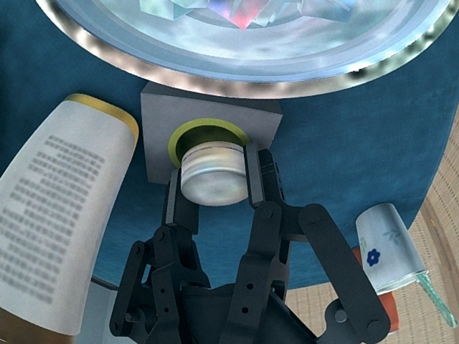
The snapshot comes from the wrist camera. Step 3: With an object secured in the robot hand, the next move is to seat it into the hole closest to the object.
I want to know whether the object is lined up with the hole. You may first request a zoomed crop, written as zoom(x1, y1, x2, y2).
zoom(150, 80, 290, 220)
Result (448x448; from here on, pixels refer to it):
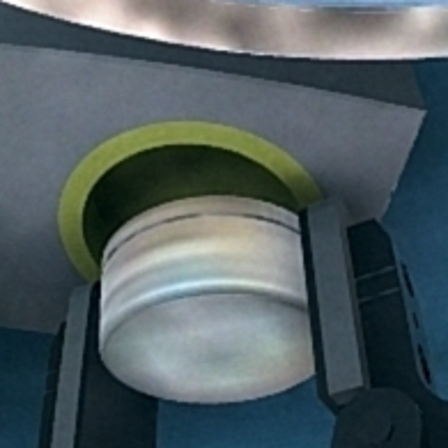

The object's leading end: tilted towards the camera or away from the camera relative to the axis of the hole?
towards

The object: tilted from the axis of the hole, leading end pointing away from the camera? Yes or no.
no

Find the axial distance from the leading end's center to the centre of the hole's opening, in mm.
4.6

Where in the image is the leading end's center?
[213, 267]

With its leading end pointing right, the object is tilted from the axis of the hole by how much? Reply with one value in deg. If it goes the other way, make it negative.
-6

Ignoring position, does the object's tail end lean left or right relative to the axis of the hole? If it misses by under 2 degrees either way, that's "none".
right

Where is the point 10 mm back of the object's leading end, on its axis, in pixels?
[215, 313]

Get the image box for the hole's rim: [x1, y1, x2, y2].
[81, 144, 305, 310]

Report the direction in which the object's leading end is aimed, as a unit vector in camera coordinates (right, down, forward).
[-0.07, -0.84, 0.53]

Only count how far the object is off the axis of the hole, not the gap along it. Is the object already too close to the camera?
No

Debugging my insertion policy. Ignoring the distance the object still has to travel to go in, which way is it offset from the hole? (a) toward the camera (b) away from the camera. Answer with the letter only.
b

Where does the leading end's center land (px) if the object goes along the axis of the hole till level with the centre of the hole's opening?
[214, 250]

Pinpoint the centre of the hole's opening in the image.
[192, 235]
